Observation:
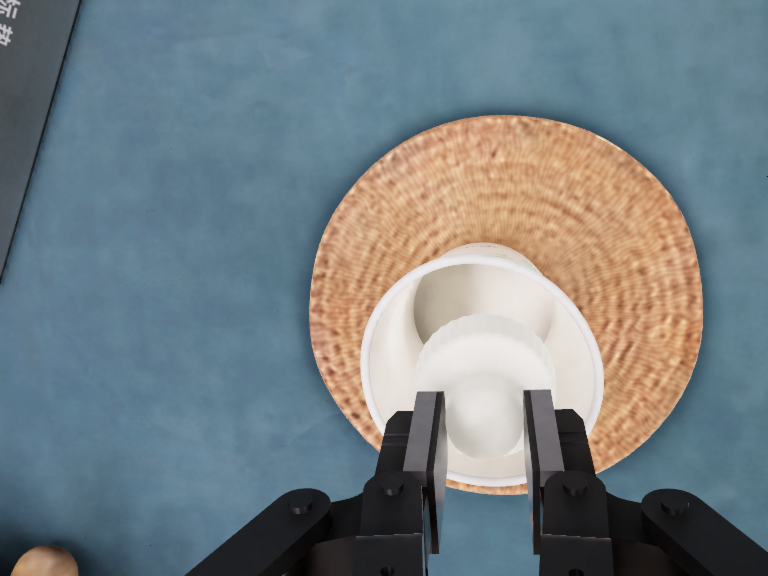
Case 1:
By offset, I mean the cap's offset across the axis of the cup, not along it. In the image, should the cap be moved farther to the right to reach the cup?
No
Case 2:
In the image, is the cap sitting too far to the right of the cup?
Yes
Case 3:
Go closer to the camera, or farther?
Farther.
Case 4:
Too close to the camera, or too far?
Too close.
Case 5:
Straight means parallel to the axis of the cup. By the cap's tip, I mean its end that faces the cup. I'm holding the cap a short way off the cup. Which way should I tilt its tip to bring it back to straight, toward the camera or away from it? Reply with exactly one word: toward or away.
away
